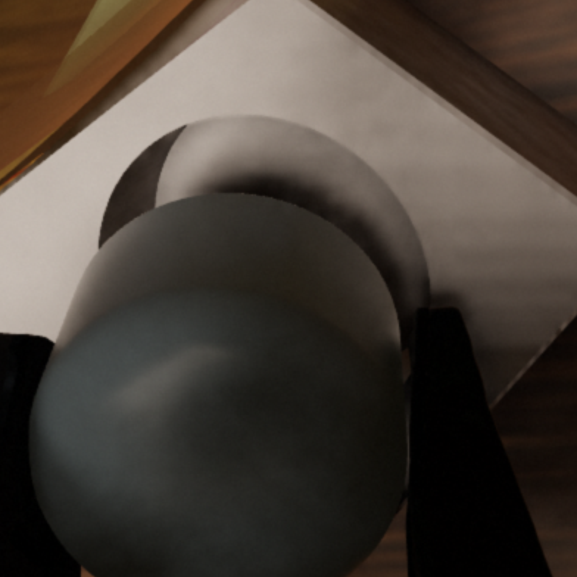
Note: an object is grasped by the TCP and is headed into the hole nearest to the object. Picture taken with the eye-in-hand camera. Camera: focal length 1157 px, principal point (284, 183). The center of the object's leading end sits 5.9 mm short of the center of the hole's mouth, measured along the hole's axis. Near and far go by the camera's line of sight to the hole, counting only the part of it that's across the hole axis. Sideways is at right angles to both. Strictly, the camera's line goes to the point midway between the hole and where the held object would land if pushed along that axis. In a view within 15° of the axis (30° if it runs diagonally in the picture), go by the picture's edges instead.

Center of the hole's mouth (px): (257, 284)
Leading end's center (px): (233, 344)
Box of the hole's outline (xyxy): [98, 114, 429, 440]
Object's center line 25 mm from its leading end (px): (210, 497)
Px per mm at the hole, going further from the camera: 8.2
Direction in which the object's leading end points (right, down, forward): [0.04, -0.38, 0.93]
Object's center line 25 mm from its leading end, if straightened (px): (132, 472)
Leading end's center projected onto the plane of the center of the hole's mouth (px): (252, 321)

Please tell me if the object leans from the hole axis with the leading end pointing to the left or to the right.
Left

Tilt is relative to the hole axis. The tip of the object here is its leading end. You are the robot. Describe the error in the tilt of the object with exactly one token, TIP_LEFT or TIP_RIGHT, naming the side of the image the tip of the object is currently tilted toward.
TIP_LEFT

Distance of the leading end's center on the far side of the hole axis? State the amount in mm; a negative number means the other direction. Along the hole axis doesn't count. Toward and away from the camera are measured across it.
3.9

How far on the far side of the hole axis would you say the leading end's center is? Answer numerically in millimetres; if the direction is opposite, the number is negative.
3.9
